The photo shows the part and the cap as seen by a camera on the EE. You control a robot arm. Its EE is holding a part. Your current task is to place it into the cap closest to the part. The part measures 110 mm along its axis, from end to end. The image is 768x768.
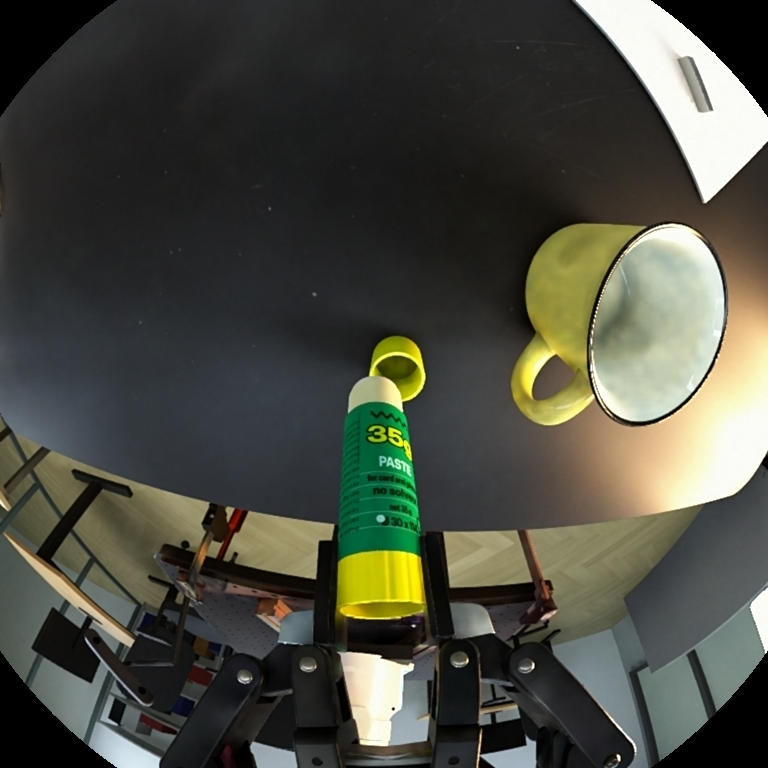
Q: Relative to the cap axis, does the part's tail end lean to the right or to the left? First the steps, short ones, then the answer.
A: Leading end at [374, 393]
50 mm back along its center line: [377, 468]
If it were straight, that would be at [368, 454]
The difference has a component of 9.4 px to the right
At about 2.43 px/mm, that's 9.4 / 2.43 = 3.9 mm
Its tail end leans asin(3.9 / 50) = 4° that way, so its leading end points to the left
So: right

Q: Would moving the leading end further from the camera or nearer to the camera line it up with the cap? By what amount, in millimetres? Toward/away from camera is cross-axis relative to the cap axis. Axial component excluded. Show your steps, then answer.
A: Leading end at [374, 393], cap at [397, 378]
Gap along the axis ≈ 8.8 mm
Pushed straight in, it lands at [375, 386]
Its miss has a component of 9.2 px further from the camera
Scale that way ≈ 1.61 px/mm
Offset = 9.2 / 1.61 = 5.7 mm
So: 5.7 mm nearer

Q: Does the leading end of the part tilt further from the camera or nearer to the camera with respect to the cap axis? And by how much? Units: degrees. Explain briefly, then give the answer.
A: If it were straight, the part would be seen about 29° from end-on
It's seen about 39° from end-on
Its tail end leans 39 - 29 = 10° further from the camera, so its leading end points nearer to the camera
So: 10° nearer

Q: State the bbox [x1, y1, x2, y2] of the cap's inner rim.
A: [371, 354, 422, 399]

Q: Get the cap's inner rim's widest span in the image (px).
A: 50

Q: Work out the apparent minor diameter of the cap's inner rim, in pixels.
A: 44

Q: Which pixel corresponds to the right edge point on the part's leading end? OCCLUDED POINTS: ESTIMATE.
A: [397, 393]

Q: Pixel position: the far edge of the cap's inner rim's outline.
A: [395, 399]

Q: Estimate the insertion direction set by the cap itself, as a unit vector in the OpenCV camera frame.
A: [0.03, -0.46, 0.89]
